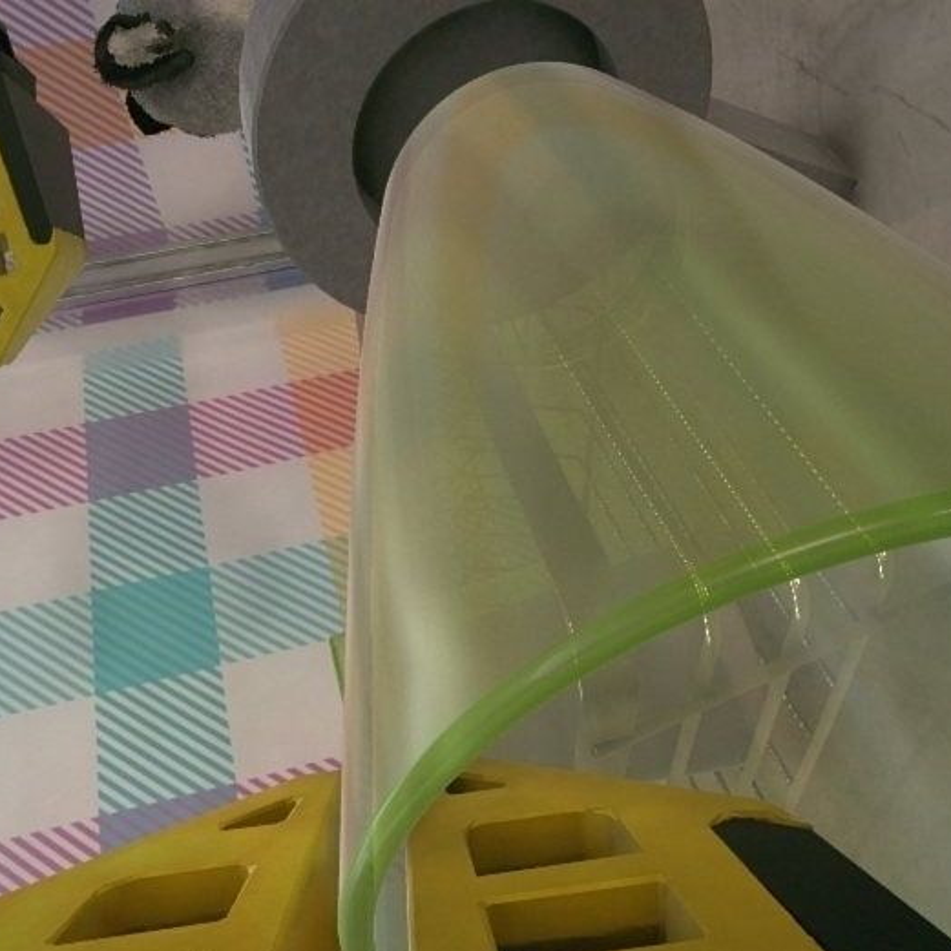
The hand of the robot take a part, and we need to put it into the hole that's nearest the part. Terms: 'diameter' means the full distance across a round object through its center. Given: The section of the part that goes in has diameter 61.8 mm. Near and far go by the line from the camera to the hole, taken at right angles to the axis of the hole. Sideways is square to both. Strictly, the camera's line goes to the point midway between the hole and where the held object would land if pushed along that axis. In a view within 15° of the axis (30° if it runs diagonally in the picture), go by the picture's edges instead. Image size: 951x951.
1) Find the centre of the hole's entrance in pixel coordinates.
[489, 146]

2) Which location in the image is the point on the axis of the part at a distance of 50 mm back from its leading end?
[593, 349]

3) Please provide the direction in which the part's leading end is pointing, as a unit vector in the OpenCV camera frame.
[-0.13, -0.64, 0.76]

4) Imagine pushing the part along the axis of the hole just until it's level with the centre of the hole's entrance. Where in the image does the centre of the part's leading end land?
[468, 100]

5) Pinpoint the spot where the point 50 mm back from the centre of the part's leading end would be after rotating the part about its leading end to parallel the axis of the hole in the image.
[622, 401]

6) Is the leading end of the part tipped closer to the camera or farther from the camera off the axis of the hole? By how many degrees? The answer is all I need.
farther, 14.4°

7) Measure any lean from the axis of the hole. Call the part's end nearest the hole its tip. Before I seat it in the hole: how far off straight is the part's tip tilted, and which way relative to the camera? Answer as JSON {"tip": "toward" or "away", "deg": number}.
{"tip": "away", "deg": 14.4}

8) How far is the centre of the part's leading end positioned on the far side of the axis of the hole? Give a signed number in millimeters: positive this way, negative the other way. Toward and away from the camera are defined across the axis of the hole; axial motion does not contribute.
-13.1

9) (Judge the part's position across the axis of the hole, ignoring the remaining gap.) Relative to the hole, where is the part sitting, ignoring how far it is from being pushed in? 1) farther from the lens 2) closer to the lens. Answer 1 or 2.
2
